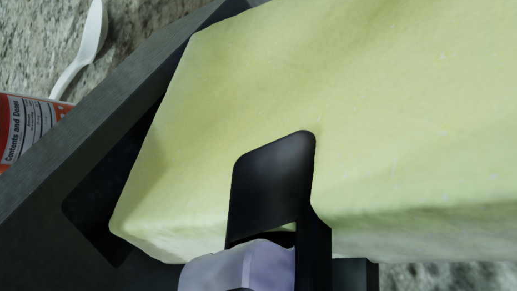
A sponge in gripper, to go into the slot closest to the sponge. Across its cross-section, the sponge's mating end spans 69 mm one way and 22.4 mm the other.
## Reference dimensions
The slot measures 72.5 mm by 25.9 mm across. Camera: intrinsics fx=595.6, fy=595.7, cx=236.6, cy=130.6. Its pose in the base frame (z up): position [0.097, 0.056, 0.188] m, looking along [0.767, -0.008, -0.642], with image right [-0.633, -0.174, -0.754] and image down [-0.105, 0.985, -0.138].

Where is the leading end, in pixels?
(176, 142)

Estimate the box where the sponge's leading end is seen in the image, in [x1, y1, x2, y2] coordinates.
[101, 33, 233, 264]

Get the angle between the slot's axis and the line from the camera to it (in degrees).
35°

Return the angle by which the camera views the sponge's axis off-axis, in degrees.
40°

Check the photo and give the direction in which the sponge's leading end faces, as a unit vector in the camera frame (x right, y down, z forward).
[-0.71, 0.16, 0.69]

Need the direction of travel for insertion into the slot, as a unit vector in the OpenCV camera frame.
[-0.66, 0.18, 0.73]

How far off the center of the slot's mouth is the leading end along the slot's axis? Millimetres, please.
13.5 mm

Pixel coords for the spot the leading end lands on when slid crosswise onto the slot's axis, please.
(186, 147)

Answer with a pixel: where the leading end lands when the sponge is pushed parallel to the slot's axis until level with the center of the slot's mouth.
(151, 149)

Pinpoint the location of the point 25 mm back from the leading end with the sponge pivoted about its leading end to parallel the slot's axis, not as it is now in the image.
(231, 126)

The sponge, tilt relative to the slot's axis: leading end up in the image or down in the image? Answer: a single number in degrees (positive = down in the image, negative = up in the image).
-2

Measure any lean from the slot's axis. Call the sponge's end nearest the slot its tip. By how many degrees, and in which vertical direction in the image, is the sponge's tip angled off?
2° up

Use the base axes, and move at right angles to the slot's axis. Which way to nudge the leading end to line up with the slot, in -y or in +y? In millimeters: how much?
+y, 1.1 mm

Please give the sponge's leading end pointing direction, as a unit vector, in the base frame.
[0.96, 0.27, 0.07]

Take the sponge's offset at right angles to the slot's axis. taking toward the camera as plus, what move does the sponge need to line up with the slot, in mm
-3.1 mm

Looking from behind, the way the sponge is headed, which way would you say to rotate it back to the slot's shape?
Clockwise.

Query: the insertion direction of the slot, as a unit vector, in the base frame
[0.96, 0.28, 0.00]

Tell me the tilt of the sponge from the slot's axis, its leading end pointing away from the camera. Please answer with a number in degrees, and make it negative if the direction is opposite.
-4

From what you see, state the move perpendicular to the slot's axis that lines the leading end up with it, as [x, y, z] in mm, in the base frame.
[-0.3, 1.1, -3.7]
